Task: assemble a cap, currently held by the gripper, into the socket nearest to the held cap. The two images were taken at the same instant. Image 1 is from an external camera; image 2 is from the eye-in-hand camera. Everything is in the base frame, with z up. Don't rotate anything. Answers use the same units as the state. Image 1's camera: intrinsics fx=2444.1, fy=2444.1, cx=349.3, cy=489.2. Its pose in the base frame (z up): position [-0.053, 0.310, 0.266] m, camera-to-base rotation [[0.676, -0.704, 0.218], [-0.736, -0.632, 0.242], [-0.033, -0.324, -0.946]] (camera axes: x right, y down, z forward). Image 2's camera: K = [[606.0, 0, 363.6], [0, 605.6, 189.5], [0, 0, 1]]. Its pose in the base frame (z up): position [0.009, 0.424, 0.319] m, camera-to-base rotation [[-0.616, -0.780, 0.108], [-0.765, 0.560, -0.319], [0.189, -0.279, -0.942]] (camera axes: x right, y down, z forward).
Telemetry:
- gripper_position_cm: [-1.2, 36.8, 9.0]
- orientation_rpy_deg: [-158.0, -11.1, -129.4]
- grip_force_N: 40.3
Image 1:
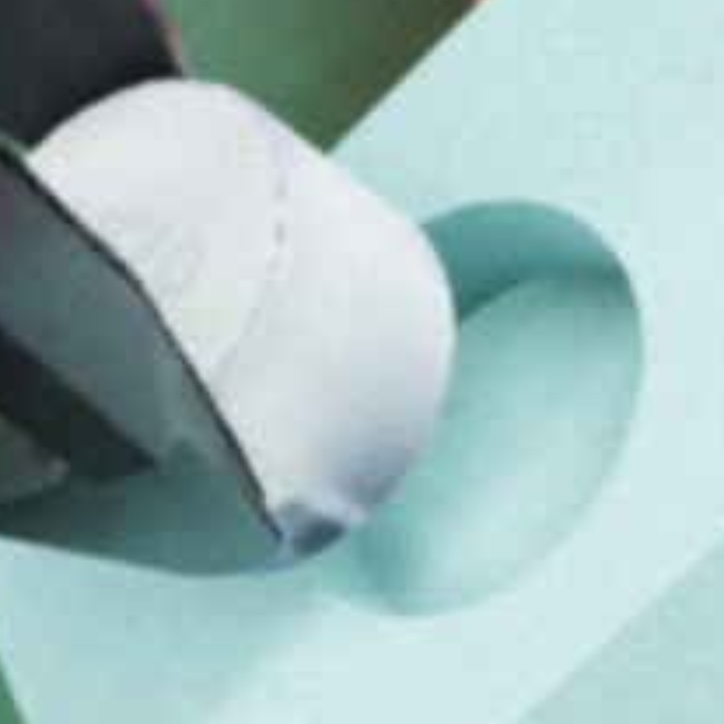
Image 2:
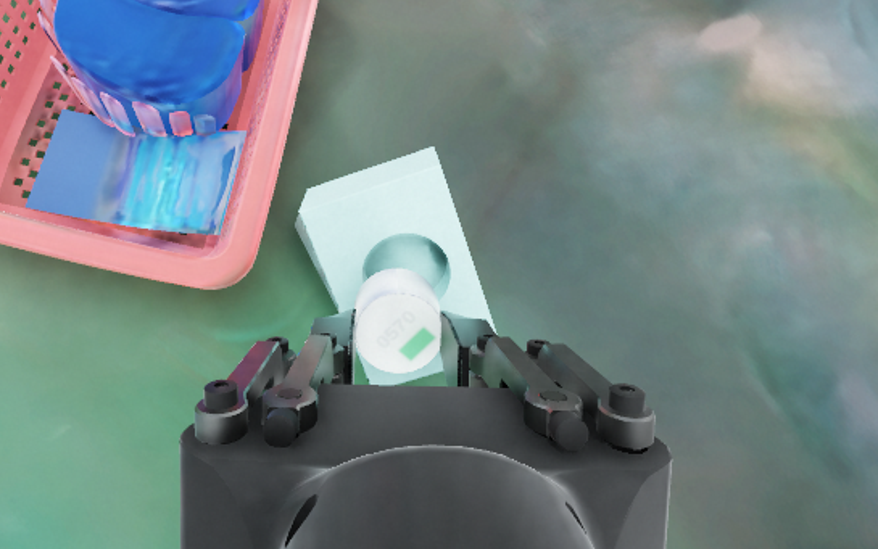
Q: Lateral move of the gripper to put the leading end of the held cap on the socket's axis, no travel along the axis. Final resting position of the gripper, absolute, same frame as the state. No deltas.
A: [-0.7, 36.0, 9.7]

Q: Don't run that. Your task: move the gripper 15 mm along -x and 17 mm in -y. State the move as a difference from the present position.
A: [-1.5, -1.7, 0.0]
